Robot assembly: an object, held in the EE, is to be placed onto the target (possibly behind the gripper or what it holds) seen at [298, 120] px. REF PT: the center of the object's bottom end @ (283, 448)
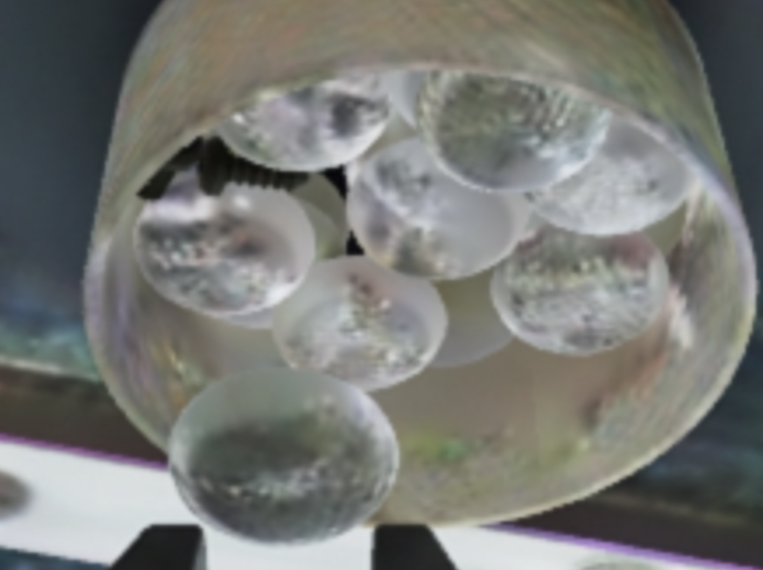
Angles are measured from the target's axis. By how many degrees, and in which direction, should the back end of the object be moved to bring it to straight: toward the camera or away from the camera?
5°, away from the camera
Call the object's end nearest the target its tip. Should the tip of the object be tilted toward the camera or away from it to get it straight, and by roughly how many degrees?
Toward the camera, 5°
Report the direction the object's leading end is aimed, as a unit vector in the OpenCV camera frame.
[-0.01, -0.62, 0.79]
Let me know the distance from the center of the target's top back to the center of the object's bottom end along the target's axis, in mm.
34.6 mm
